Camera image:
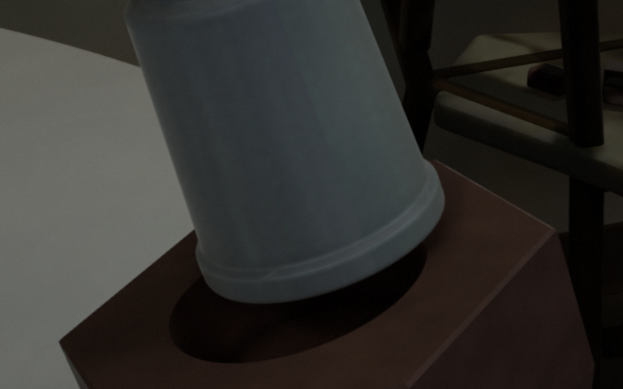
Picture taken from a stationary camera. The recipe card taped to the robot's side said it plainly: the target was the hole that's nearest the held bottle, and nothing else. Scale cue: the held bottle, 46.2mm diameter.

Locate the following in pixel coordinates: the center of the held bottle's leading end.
[324, 236]
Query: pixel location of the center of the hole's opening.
[296, 285]
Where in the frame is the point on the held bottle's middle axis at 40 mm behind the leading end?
[251, 37]
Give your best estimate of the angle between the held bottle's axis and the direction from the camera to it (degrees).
65.2°
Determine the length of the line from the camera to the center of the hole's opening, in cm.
28.1 cm
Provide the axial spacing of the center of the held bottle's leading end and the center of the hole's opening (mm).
3.9 mm
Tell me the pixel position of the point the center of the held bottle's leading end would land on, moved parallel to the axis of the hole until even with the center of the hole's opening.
[330, 253]
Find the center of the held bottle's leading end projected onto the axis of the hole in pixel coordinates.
[289, 267]
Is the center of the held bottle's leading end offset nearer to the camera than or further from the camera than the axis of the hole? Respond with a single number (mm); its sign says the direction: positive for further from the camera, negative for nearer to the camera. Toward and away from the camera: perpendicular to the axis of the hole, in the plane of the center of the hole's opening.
7.4
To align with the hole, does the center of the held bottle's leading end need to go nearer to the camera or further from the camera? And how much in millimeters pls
nearer, 7.4 mm
